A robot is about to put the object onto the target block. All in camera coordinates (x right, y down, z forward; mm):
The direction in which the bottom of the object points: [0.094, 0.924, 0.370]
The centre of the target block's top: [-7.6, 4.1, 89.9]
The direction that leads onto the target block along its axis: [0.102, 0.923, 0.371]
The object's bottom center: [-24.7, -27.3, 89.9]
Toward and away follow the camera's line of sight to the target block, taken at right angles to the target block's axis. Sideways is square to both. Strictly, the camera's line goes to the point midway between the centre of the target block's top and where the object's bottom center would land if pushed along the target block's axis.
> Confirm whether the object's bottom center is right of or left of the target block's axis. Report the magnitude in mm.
11 mm left
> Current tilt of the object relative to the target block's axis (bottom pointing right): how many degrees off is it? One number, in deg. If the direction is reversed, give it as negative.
0
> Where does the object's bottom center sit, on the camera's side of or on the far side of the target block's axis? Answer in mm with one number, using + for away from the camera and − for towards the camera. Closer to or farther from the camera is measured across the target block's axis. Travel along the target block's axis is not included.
14
